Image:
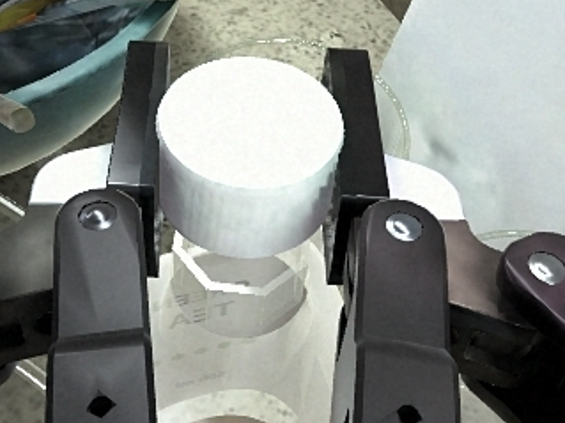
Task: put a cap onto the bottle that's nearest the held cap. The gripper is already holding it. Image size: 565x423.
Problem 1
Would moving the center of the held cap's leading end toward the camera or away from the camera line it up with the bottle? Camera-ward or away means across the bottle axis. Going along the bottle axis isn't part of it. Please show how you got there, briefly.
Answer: Bottom at (244, 185), bottle at (243, 232)
Gap along the axis ≈ 6.9 mm
Pushed straight on, it lands at (242, 208)
Its miss has a component of 23.9 px away from the camera
Scale that way ≈ 4.8 px/mm
Offset = 23.9 / 4.8 = 5.0 mm
Final answer: Toward
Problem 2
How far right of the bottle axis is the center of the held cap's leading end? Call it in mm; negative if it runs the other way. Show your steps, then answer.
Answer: Bottom at (244, 185), bottle at (243, 232)
Gap along the axis ≈ 6.9 mm
Pushed straight on, it lands at (242, 208)
Its miss has a component of 2.8 px left
Scale that way ≈ 5.67 px/mm
Offset = 2.8 / 5.67 = 0.5 mm
Final answer: -0.5
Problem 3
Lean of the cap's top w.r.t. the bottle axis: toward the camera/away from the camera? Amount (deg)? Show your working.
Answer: If it were straight, the cap would be seen about 35° from end-on
It's seen about 40° from end-on
Its top leans 40 - 35 = 5° away from the camera, so its bottom points toward the camera
Final answer: Away, 5 degrees
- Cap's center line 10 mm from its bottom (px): (248, 146)
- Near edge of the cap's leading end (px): (238, 258)
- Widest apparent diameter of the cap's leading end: 176 px
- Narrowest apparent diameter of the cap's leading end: 135 px
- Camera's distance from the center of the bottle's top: 15.0 cm
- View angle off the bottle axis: 32 degrees
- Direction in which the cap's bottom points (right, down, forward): [-0.06, 0.72, 0.69]
